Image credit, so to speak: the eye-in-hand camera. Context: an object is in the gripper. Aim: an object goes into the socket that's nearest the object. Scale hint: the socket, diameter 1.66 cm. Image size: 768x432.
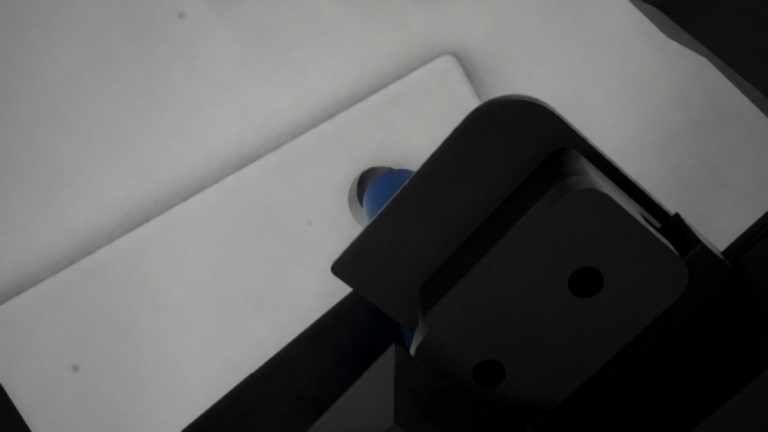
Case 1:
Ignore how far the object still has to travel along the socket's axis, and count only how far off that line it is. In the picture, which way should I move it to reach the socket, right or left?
left

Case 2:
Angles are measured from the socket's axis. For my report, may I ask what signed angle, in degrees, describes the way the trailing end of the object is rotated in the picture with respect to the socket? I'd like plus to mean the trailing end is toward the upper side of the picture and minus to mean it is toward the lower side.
-20°

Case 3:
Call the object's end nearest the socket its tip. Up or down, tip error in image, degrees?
Up 20°

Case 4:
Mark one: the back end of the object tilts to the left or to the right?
right

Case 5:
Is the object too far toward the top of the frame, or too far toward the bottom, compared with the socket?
Too far toward the top

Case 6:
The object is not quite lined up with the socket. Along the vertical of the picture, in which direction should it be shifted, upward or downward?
Downward

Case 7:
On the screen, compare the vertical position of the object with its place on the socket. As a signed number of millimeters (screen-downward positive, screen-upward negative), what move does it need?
+3 mm
